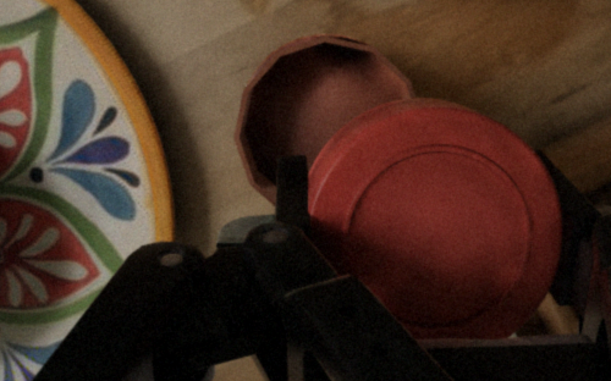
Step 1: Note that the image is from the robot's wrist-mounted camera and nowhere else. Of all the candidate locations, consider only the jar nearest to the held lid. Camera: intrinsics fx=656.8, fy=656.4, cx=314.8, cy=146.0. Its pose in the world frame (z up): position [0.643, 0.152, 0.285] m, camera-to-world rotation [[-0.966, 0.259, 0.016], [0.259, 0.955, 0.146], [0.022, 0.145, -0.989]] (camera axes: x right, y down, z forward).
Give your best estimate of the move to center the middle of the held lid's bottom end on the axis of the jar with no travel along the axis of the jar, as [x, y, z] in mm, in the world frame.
[15.1, -22.3, 0.0]
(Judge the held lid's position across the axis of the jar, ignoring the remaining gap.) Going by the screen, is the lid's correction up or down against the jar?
The correction is up on the screen.
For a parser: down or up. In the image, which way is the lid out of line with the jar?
down
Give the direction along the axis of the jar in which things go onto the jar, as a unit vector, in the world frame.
[0.00, 0.00, -1.00]
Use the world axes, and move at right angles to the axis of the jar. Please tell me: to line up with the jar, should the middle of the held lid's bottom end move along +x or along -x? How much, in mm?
+x, 15.1 mm
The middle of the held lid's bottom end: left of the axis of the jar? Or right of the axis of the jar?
Right
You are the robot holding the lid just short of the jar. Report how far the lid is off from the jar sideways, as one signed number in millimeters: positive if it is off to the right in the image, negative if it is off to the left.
+20.3 mm
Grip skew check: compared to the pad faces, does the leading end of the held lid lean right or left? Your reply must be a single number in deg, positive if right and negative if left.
+1
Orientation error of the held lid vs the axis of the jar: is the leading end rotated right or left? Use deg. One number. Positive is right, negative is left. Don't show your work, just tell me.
-1
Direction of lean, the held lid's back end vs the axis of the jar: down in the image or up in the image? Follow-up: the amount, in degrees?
Up, 1°
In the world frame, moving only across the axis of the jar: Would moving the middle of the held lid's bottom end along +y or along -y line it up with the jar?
-y
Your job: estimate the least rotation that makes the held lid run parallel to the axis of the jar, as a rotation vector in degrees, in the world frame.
[-1, 1, 0]
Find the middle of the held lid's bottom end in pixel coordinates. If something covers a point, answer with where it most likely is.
(418, 217)
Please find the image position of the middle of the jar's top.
(329, 133)
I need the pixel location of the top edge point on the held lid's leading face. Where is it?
(420, 97)
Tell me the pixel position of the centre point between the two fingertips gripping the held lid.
(404, 182)
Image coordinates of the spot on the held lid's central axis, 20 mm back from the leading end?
(437, 238)
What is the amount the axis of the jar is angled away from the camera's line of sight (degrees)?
8°
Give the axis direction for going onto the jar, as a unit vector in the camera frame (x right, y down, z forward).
[-0.02, -0.14, 0.99]
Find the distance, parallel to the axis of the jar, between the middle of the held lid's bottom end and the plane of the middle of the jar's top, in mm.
Hard to tell from nearly end-on: probably 8 to 26 mm. A look from the side would settle it.
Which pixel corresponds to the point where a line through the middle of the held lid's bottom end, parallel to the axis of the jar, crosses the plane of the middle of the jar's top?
(405, 198)
